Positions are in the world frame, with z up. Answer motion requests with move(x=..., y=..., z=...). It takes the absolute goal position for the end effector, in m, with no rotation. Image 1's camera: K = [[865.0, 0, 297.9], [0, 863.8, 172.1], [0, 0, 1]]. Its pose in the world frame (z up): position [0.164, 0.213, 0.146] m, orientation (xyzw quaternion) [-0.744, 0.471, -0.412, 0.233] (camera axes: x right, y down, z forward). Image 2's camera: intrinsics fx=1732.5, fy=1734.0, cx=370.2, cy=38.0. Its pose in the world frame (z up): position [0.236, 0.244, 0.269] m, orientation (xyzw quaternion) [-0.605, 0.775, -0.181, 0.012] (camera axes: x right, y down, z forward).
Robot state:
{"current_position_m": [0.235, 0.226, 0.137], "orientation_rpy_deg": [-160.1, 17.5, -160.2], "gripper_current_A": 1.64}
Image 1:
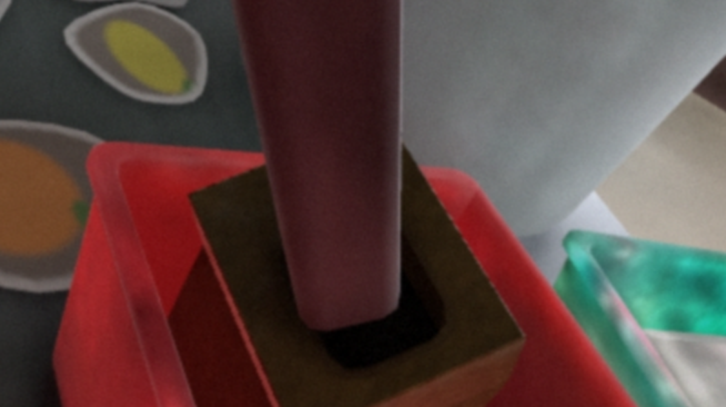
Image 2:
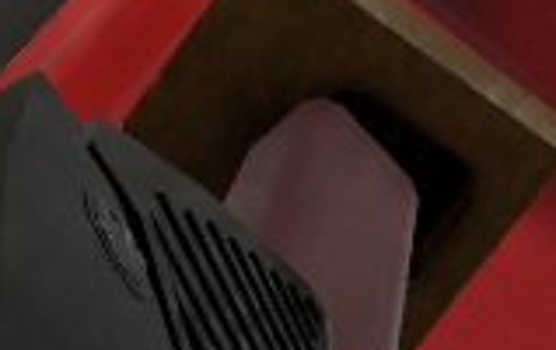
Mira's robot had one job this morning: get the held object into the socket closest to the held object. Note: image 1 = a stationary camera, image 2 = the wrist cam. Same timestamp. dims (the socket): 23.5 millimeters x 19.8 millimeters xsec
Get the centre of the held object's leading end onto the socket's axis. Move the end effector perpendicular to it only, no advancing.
move(x=0.233, y=0.221, z=0.138)
